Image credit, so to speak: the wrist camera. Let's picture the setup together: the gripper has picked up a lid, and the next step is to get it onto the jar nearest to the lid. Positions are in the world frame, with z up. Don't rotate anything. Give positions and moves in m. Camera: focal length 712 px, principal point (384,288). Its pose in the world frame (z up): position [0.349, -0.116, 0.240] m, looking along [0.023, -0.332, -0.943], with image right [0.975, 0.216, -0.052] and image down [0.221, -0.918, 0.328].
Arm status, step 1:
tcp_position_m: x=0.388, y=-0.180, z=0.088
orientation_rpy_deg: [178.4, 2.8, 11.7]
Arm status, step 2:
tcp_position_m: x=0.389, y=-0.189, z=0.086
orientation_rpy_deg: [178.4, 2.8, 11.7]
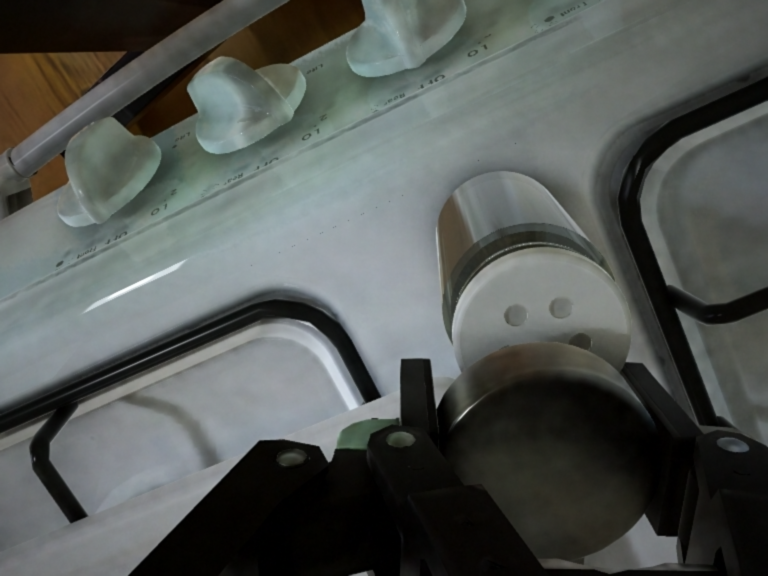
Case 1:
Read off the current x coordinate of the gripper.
0.389

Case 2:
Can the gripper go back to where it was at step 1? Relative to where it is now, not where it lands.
x=-0.001, y=0.009, z=0.002
